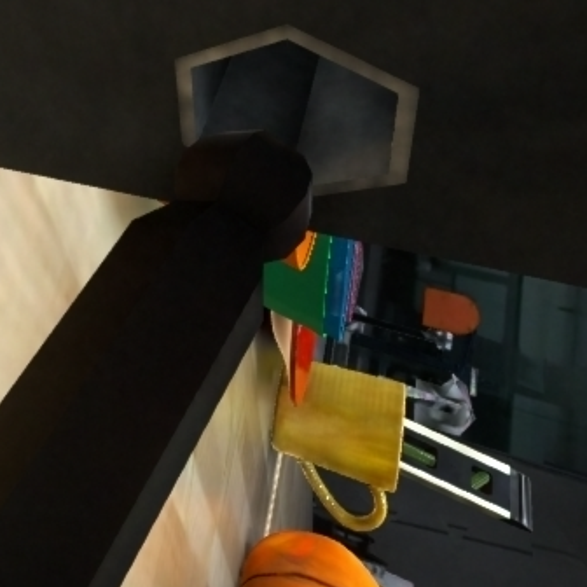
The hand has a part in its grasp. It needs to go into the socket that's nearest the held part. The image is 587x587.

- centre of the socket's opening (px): (287, 119)
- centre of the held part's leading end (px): (266, 156)
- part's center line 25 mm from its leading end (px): (73, 459)
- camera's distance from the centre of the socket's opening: 5.9 cm
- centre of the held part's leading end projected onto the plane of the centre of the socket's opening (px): (273, 130)
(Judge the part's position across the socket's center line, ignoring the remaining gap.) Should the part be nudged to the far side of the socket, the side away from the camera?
No
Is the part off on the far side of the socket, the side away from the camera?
Yes
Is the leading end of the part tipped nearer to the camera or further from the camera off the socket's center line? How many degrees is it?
nearer, 6°
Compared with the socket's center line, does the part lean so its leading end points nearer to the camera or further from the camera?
nearer
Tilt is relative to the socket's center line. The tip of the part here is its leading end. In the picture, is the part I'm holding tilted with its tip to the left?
No
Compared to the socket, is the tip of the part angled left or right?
Right.
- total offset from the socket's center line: 1.6 mm
